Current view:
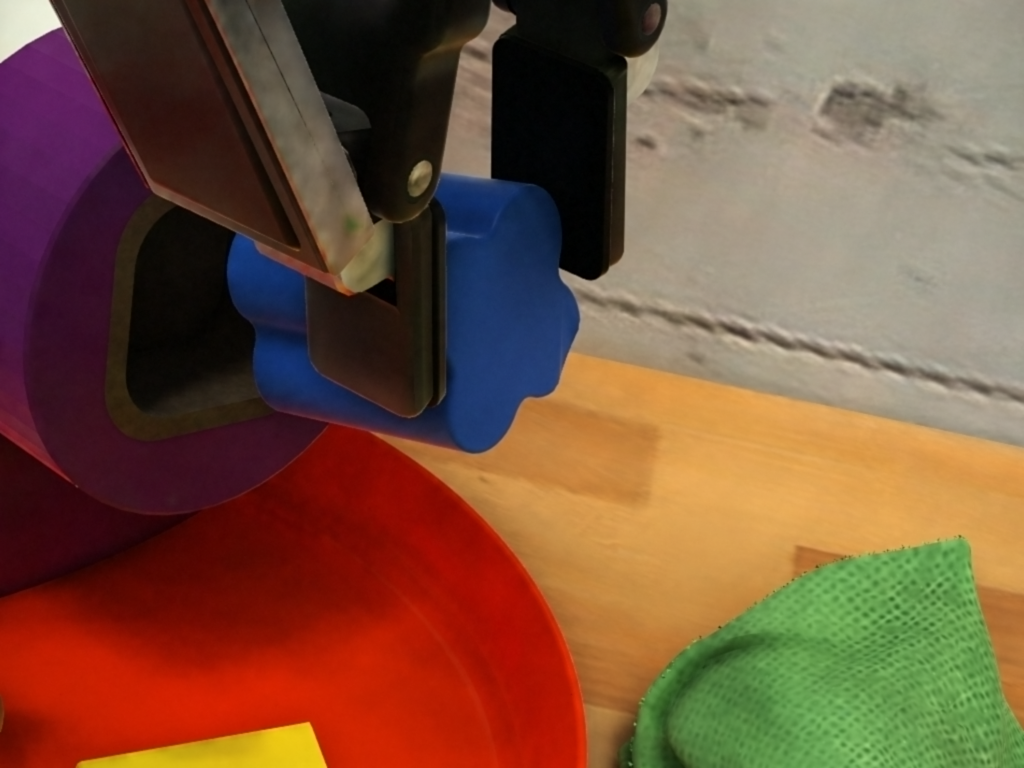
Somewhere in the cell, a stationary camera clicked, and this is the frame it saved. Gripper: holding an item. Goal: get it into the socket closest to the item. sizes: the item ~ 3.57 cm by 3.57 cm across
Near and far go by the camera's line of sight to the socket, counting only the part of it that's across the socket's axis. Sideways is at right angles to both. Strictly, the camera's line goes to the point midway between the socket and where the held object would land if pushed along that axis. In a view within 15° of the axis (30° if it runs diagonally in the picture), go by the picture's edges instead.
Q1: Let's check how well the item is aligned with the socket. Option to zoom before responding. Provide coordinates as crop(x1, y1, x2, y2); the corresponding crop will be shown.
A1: crop(50, 40, 600, 590)
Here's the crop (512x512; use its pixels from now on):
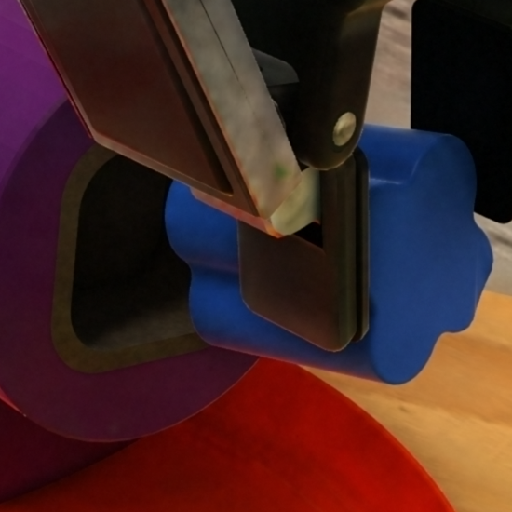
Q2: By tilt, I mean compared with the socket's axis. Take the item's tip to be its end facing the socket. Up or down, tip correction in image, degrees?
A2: Up 14.3°
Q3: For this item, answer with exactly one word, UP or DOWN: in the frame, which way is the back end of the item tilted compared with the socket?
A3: UP
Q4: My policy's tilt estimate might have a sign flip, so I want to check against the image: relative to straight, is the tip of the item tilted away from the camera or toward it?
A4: The tip is tilted toward the camera.
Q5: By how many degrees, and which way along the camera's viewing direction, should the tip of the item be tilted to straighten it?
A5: 2.6° away from the camera
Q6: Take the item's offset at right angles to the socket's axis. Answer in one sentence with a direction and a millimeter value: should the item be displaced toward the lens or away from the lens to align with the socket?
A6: It should be displaced 9.1 mm toward the lens.
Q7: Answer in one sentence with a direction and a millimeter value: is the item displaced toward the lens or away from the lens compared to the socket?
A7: It is displaced 9.1 mm away from the lens.
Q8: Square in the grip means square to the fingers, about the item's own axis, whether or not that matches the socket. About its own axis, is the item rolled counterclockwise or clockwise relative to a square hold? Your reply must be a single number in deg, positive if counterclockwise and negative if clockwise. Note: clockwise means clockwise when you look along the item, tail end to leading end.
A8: 0.9
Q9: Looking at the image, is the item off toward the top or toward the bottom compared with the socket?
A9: It's off toward the top of the image.
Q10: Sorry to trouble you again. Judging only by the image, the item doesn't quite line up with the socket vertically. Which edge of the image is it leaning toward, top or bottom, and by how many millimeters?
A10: Top, 9.3 mm
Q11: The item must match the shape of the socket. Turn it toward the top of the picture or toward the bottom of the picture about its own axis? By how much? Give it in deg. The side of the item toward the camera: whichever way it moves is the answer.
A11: 18.5° up
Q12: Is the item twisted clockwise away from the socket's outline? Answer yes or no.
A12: No
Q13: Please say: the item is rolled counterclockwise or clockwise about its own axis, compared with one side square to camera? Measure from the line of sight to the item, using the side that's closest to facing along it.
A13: counterclockwise
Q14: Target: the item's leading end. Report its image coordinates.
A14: (242, 227)
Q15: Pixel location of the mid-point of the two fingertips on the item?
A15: (395, 264)
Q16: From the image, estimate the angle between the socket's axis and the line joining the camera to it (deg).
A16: 43.9
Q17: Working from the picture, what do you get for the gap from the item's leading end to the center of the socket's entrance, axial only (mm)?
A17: 5.8
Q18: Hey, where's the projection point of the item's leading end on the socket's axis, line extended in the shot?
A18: (183, 256)
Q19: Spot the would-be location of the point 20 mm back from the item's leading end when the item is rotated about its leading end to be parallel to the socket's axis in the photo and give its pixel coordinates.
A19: (316, 268)
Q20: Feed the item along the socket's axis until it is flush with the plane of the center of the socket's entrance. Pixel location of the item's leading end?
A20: (222, 216)
